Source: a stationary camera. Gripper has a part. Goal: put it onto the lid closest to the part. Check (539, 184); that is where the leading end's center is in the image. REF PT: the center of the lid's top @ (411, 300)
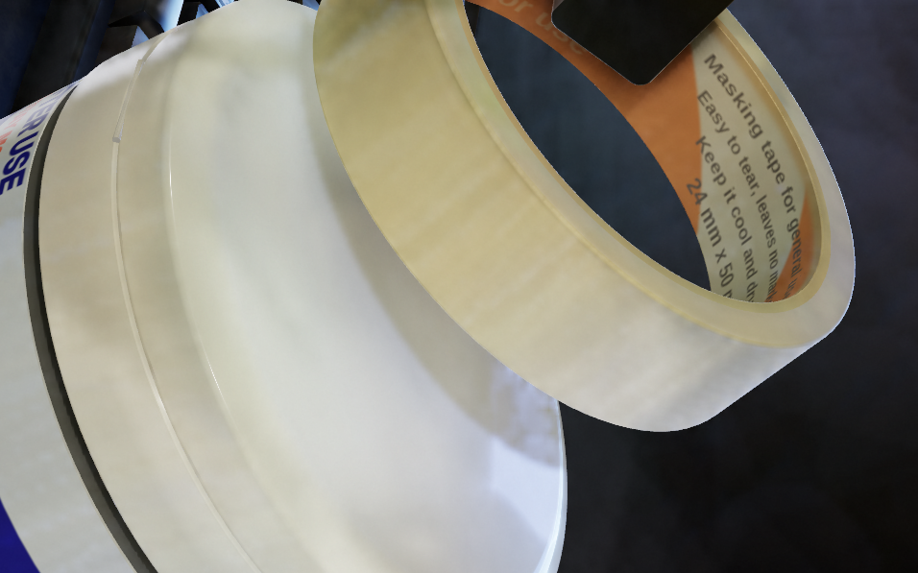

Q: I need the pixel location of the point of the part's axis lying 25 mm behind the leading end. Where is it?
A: (645, 94)

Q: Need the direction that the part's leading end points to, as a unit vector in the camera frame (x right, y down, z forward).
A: [-0.64, 0.54, 0.55]

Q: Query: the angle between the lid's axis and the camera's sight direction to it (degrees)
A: 63 degrees

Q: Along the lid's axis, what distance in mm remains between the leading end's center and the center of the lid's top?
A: 14.9 mm

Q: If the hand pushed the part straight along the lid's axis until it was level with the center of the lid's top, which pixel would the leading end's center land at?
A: (462, 217)

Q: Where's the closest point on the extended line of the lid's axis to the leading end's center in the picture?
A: (492, 267)

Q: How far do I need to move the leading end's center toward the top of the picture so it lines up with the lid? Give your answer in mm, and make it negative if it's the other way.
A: -9.0

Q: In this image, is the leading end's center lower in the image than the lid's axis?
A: no

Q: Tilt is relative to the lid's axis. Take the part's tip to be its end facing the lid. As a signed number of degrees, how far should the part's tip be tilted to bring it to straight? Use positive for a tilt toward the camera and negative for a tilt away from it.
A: +8°

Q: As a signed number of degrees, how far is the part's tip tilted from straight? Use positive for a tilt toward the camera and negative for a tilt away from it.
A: -8°

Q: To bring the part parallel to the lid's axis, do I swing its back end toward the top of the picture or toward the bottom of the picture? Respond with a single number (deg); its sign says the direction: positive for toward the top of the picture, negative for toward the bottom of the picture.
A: -15

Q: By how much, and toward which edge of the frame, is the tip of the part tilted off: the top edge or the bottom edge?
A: 15° toward the bottom edge

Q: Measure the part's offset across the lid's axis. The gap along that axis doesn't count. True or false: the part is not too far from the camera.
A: False
